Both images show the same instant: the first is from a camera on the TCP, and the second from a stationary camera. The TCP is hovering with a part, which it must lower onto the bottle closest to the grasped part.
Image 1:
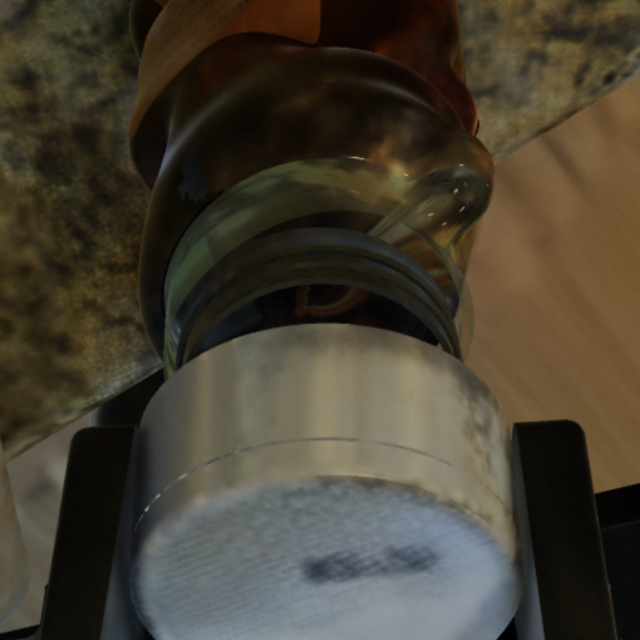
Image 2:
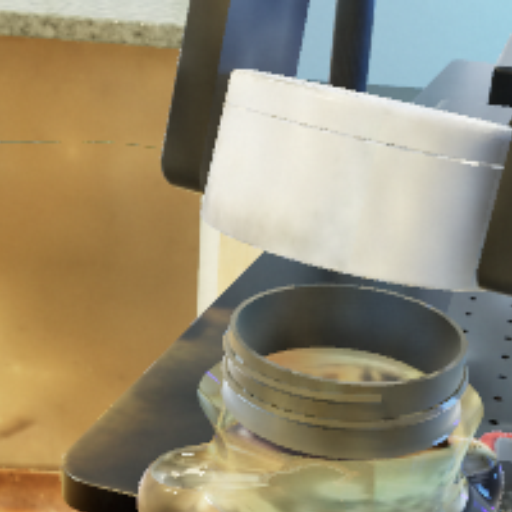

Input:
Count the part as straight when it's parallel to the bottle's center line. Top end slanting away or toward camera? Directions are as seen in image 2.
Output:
away
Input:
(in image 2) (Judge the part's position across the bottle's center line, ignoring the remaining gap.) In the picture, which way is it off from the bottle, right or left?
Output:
left
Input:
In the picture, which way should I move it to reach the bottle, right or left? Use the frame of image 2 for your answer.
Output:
right
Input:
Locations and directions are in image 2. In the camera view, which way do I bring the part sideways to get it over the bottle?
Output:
To the right
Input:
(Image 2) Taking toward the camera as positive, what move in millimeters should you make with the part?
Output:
-1 mm
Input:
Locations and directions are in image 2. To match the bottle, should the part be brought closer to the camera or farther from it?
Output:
Farther
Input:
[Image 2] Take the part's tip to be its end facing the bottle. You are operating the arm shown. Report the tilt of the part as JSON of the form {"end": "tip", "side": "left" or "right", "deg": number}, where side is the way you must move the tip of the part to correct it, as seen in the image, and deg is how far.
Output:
{"end": "tip", "side": "right", "deg": 7}
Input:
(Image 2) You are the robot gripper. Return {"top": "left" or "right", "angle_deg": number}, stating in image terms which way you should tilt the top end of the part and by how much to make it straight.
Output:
{"top": "left", "angle_deg": 7}
